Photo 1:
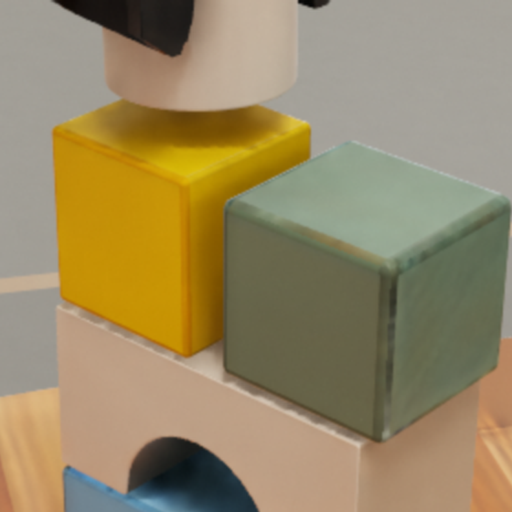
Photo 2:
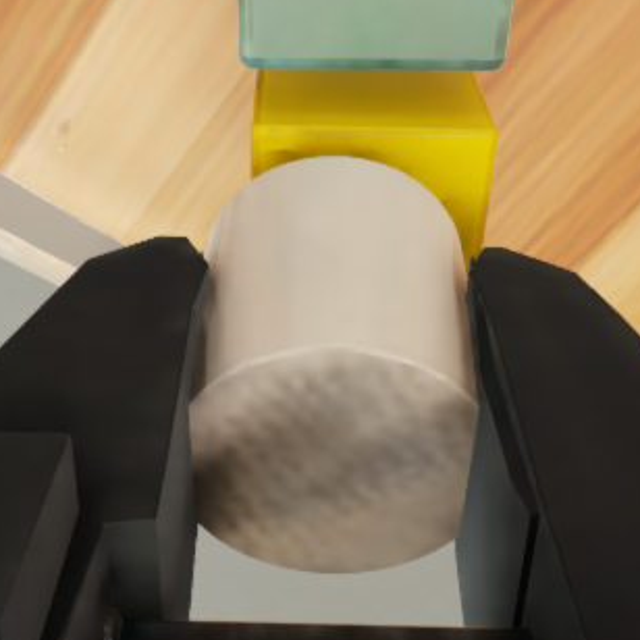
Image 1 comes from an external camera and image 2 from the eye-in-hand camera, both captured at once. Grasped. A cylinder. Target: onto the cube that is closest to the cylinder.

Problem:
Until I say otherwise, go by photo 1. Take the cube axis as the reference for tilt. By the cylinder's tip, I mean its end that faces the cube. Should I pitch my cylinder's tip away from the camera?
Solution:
Yes.
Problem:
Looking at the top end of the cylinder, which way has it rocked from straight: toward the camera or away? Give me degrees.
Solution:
Away from the camera, 3°
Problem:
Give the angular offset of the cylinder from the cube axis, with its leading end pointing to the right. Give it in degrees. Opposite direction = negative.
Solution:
1
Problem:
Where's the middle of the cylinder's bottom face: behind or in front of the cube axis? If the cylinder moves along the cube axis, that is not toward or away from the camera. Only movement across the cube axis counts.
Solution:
Behind
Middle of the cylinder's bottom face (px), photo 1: [201, 78]
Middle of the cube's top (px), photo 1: [182, 122]
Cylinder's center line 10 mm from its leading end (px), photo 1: [199, 14]
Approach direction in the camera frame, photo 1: [-0.02, 0.86, 0.50]
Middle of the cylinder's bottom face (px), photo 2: [333, 263]
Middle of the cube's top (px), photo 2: [367, 236]
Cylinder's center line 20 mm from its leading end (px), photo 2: [333, 390]
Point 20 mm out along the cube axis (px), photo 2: [378, 345]
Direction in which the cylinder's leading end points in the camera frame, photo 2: [0.01, -0.55, 0.84]
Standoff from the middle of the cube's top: 5.7 mm
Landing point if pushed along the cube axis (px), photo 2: [332, 236]
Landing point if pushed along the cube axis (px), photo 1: [201, 114]
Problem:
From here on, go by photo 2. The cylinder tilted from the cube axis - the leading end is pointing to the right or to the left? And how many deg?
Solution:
1° right
